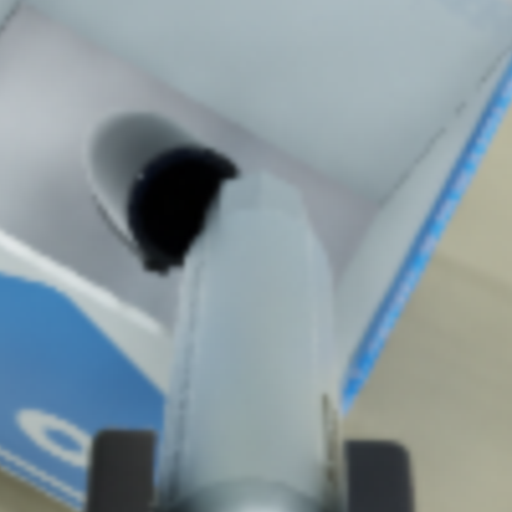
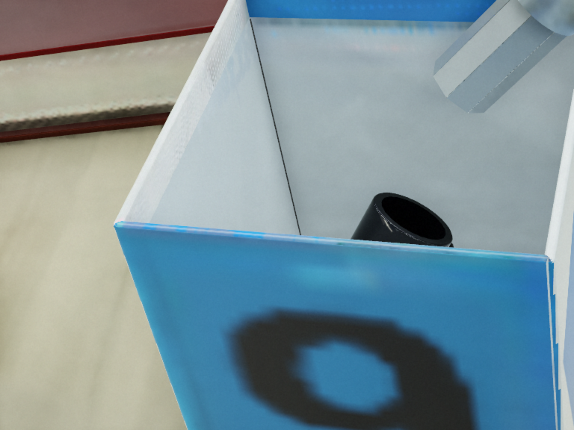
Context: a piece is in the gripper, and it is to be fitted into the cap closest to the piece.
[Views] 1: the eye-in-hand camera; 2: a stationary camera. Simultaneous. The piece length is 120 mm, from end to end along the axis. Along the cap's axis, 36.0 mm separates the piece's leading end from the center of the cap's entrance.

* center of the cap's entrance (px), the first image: (189, 209)
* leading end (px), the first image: (257, 220)
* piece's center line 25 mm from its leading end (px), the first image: (254, 278)
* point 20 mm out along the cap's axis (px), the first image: (222, 240)
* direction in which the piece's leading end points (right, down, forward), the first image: [-0.05, -0.34, 0.94]
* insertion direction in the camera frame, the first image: [-0.36, -0.27, 0.89]
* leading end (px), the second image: (459, 87)
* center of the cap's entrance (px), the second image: (413, 217)
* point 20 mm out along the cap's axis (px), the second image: (452, 151)
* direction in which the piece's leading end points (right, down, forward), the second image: [-0.57, 0.56, 0.60]
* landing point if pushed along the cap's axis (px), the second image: (388, 211)
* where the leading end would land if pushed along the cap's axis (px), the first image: (193, 166)
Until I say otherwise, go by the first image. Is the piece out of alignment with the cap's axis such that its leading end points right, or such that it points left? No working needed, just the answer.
right
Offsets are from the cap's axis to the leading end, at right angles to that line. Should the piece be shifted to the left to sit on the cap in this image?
Yes
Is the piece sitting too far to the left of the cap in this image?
No
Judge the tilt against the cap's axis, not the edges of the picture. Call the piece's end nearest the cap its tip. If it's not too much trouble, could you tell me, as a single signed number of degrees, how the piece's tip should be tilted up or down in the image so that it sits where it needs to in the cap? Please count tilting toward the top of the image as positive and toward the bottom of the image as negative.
-3°
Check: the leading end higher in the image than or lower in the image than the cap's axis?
higher
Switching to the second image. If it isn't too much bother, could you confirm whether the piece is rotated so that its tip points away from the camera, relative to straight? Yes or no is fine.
Yes
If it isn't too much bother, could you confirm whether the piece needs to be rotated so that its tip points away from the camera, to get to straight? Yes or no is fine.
No
